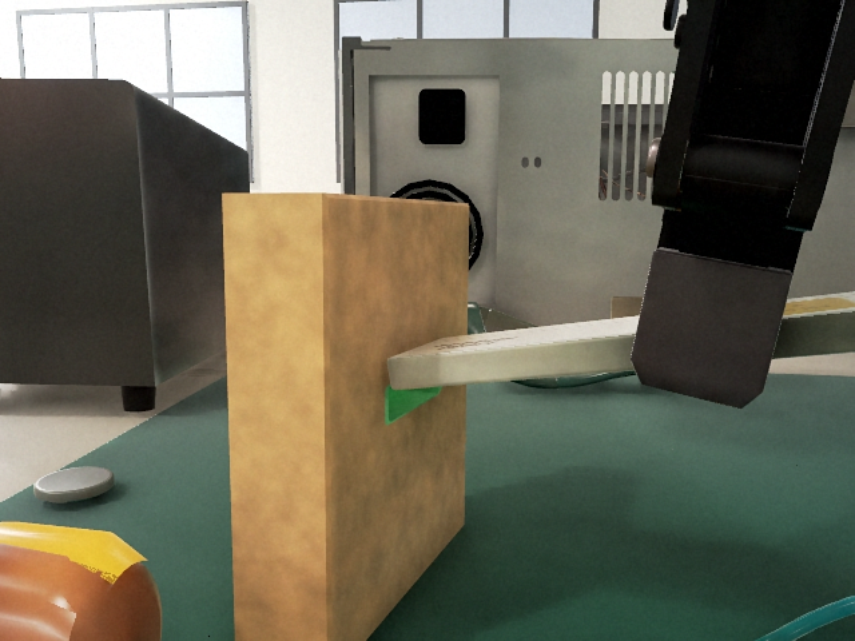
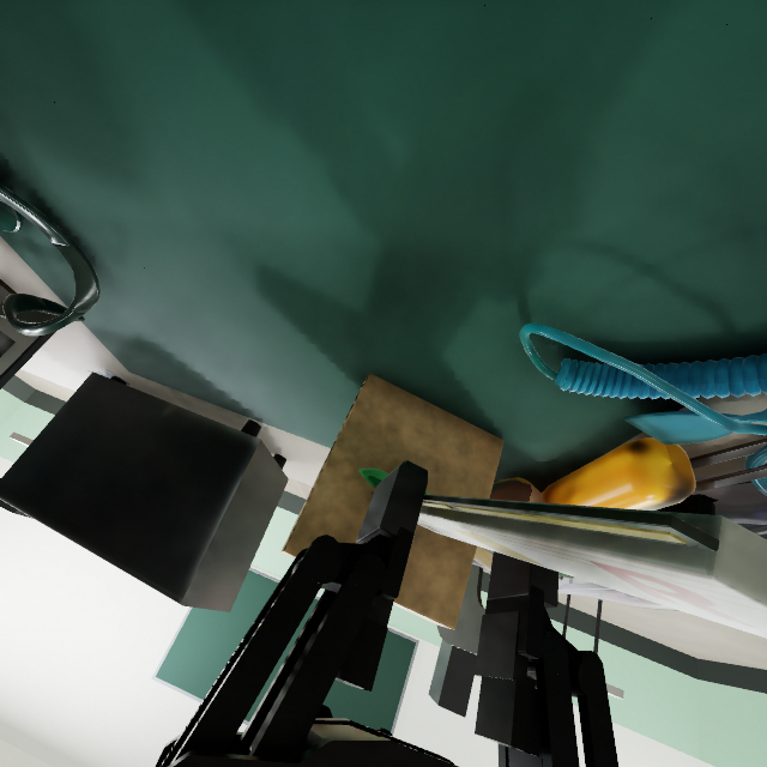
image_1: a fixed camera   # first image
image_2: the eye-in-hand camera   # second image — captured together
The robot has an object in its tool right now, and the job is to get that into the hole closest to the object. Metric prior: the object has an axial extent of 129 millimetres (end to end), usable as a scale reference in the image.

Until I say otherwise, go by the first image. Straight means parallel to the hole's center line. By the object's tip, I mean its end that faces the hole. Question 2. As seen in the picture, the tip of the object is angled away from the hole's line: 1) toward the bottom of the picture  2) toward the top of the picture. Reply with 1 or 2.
1

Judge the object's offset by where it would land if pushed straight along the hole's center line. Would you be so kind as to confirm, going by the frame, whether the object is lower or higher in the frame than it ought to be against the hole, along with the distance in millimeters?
Higher, 5 mm

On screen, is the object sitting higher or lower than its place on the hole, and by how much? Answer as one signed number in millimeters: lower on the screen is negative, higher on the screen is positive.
+5 mm

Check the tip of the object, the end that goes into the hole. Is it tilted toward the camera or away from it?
Away from it

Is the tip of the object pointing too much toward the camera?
No

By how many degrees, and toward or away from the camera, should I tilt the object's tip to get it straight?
4.4 degrees, toward the camera.

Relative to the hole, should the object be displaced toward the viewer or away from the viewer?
Away from the viewer
